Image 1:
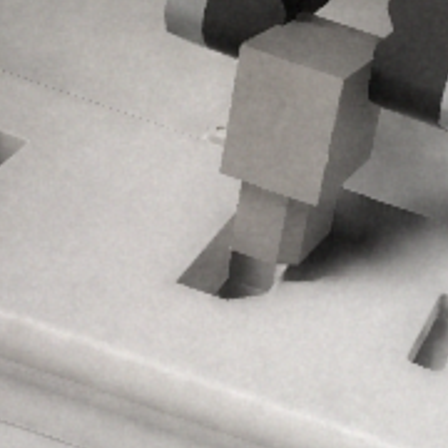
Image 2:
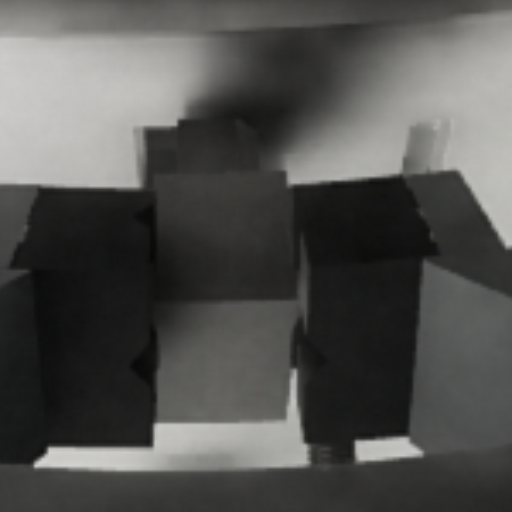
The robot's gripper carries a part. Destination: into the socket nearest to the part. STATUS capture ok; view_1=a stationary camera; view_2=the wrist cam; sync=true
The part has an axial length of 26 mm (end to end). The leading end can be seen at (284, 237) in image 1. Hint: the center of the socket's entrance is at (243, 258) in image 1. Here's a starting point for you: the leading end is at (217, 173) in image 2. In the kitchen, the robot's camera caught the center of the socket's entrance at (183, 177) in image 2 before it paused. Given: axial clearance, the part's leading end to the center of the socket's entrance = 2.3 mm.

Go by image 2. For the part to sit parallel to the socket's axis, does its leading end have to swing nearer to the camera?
Yes
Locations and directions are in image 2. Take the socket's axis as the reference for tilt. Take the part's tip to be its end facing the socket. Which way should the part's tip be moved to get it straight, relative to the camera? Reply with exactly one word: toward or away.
toward
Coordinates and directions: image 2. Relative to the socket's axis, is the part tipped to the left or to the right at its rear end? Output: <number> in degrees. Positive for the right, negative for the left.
0
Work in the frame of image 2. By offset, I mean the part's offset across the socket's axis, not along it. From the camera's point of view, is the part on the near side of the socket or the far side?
The near side.
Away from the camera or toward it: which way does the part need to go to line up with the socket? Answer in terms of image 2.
away
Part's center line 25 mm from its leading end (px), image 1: (321, 50)
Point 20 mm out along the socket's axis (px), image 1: (262, 119)
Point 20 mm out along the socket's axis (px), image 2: (185, 332)
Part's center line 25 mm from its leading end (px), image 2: (222, 360)
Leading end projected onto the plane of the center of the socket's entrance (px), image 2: (216, 156)
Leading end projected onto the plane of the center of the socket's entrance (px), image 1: (281, 252)
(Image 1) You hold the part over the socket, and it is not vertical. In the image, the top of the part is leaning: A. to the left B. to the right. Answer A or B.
B
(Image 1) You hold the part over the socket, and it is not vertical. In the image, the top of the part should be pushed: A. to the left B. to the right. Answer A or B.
A
